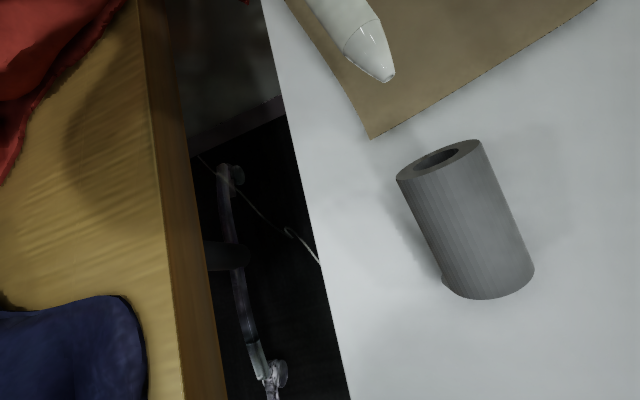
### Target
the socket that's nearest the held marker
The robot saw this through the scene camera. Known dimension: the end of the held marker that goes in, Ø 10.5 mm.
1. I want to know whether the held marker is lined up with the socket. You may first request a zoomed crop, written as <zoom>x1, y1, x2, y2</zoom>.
<zoom>290, 0, 570, 280</zoom>
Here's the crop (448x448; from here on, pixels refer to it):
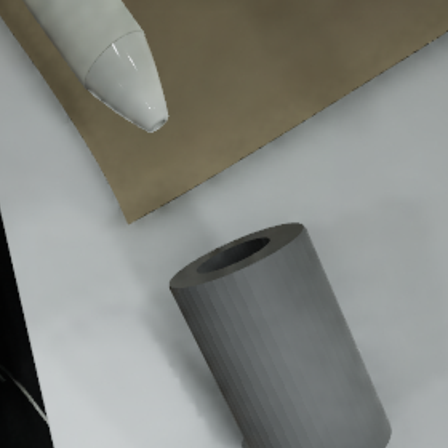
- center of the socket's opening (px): x=231, y=255
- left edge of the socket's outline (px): x=196, y=271
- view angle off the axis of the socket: 77°
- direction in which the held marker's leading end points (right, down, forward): [0.56, 0.83, -0.07]
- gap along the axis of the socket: 23 mm
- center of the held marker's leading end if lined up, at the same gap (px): x=170, y=123
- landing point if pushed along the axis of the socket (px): x=227, y=270
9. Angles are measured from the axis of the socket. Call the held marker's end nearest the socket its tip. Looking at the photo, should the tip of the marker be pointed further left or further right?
It should be pointed further left.
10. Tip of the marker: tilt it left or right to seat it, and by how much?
Left by 10°
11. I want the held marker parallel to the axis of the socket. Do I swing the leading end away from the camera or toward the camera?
away
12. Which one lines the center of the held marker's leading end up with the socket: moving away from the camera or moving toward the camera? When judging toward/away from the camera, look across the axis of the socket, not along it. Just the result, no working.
away
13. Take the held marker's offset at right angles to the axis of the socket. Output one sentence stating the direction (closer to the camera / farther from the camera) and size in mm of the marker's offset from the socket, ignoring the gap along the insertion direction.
The marker is 9 mm closer to the camera.
